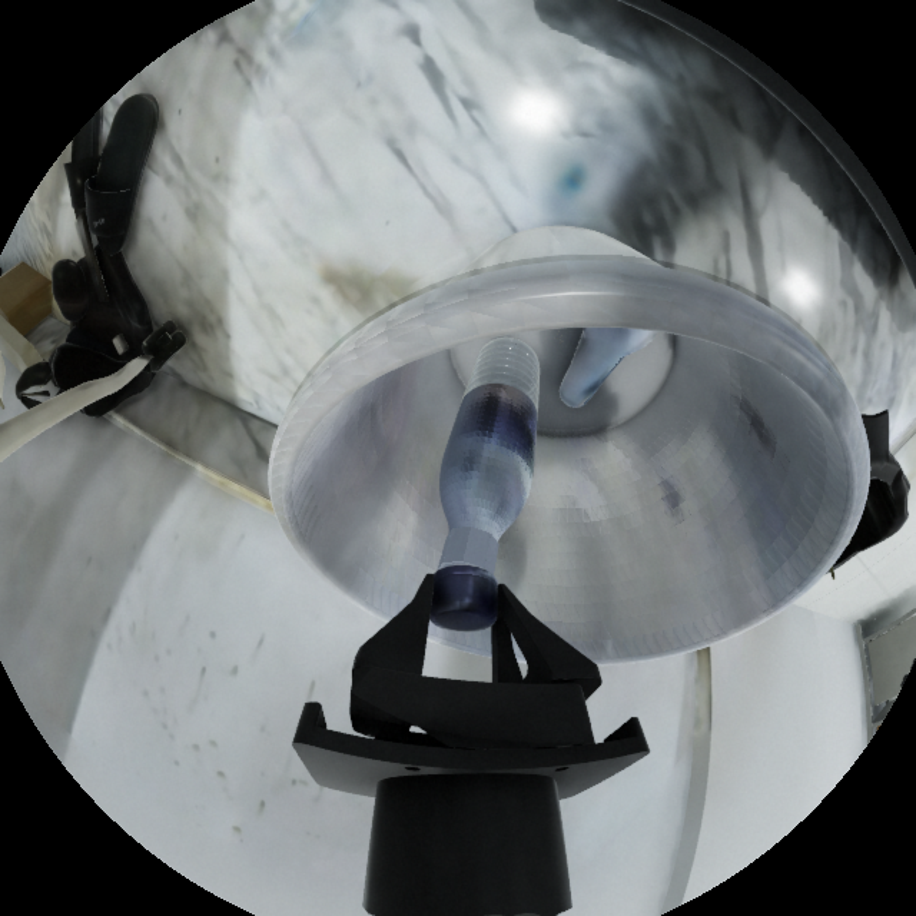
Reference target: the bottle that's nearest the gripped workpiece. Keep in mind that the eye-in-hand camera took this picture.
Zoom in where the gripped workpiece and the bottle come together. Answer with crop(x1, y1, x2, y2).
crop(380, 540, 530, 690)
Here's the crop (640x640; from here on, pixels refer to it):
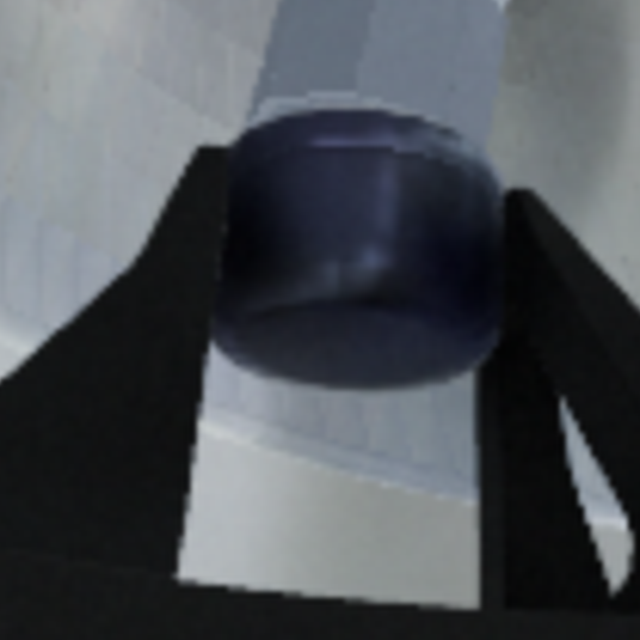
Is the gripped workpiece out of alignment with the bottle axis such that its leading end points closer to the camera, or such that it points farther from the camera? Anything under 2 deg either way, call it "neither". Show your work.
If it were straight, the gripped workpiece would be seen about 67° from end-on
It's seen about 60° from end-on
Its rear end leans 67 - 60 = 7° closer to the camera, so its leading end points farther from the camera
Answer: Farther
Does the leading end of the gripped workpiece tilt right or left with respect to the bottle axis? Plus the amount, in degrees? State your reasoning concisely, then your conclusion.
Leading end at [358, 170]
20 mm back along its center line: [349, 318]
If it were straight, that would be at [324, 322]
The difference has a component of 24.1 px right
At about 8.84 px/mm, that's 24.1 / 8.84 = 2.7 mm
Its rear end leans asin(2.7 / 20) = 8° that way, so its leading end points left
Answer: 8 deg left
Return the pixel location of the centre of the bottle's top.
[362, 147]
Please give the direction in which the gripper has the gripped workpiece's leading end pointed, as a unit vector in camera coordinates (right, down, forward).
[0.06, -0.64, 0.77]
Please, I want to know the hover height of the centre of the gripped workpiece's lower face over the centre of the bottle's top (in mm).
3.2
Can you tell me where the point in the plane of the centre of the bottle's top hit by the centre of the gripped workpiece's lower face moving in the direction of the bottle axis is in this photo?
[364, 147]
